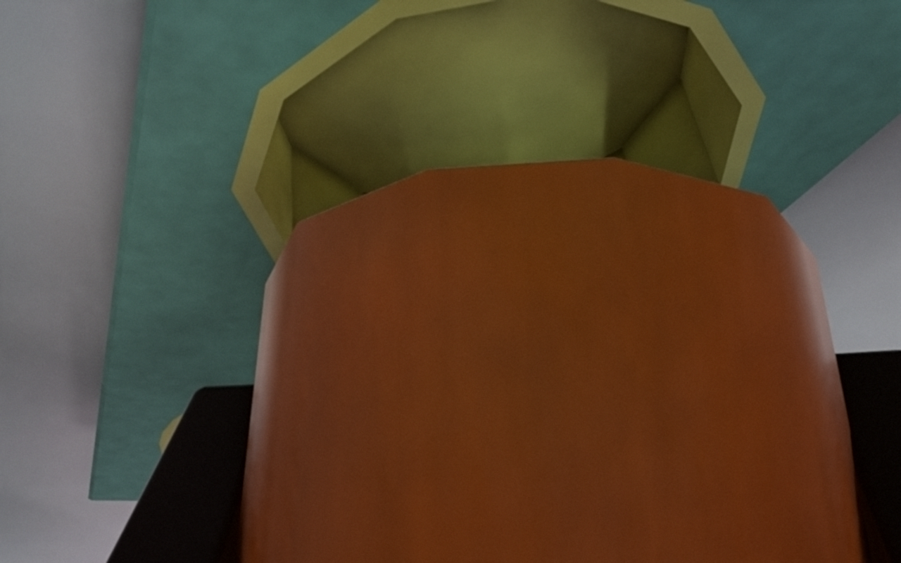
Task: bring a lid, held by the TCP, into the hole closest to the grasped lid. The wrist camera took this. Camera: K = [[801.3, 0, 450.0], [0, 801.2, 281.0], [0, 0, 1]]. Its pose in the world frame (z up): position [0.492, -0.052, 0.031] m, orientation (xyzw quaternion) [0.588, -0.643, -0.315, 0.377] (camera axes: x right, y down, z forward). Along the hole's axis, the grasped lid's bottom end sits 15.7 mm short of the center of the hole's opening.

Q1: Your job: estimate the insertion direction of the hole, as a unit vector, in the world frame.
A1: [0.00, 0.00, -1.00]
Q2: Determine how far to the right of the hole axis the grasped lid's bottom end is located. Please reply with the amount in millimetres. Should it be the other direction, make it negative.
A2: 1.1
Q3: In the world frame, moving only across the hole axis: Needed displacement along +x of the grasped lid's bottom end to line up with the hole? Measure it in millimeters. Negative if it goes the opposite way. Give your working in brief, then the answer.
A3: Move right ≈ -1.1 mm, along [0.15, -0.99, 0.00]
Move to the far side ≈ 5.2 mm, along [-0.99, -0.15, 0.00]
x: -1.1 × 0.15 + 5.2 × -0.99 = -5.3 mm
So: -5.3
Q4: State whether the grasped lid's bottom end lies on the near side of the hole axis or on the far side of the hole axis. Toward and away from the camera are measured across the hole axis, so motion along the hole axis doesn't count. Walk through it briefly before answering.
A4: Leading end at (532, 296), hole at (499, 188)
Gap along the axis ≈ 15.7 mm
Pushed straight in, it lands at (504, 152)
Its miss has a component of 34.0 px to the near side
Scale that way ≈ 6.49 px/mm
Offset = 34.0 / 6.49 = 5.2 mm
So: Near side
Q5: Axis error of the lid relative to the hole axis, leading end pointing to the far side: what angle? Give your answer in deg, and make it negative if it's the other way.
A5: -6
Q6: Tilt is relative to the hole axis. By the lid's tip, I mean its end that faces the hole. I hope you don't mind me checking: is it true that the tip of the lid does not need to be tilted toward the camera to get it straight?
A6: Yes
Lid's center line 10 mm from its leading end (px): (536, 414)
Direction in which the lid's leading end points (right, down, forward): [0.01, -0.91, 0.40]
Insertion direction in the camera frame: [-0.11, -0.85, 0.52]
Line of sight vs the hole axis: 53°
